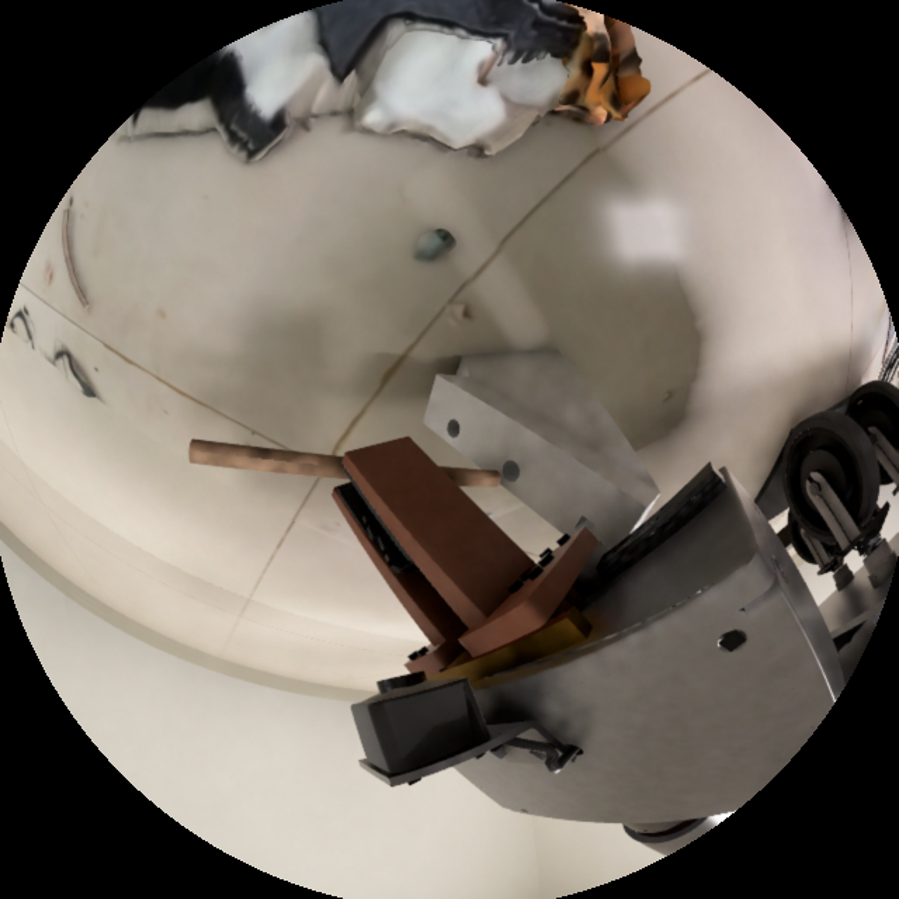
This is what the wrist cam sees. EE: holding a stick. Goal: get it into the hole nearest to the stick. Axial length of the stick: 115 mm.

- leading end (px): [495, 478]
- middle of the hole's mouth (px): [511, 471]
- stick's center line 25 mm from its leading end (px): [445, 475]
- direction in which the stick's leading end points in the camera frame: [0.85, 0.10, 0.52]
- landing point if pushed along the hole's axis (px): [500, 477]
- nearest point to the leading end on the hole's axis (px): [507, 472]
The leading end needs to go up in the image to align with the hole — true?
yes
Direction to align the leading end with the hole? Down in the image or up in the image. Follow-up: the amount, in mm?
1.6 mm up
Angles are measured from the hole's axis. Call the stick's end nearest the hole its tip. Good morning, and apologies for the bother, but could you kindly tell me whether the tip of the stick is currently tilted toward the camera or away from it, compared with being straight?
Toward
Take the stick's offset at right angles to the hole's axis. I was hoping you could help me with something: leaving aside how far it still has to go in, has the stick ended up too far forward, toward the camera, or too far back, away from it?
back
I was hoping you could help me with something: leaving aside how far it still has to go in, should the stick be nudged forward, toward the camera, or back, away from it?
forward
